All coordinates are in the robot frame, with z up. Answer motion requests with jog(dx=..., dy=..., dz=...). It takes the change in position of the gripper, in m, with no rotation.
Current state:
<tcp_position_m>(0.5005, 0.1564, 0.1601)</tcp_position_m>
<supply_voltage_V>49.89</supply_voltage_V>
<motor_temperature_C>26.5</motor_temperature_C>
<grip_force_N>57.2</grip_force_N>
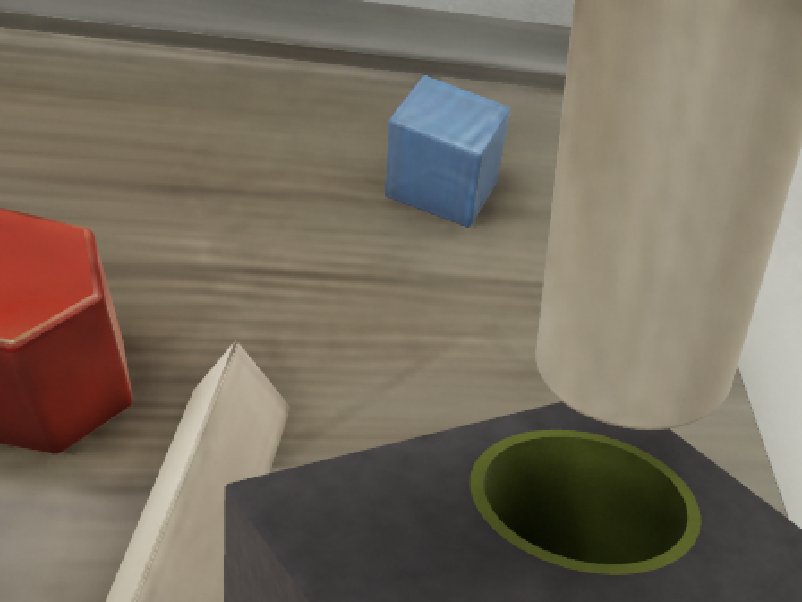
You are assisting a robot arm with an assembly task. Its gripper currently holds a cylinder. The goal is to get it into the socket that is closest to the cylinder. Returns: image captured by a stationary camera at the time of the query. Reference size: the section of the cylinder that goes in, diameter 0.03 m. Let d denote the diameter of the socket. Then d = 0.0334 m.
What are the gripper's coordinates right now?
(0.5005, 0.1564, 0.1601)
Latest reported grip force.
57.2 N
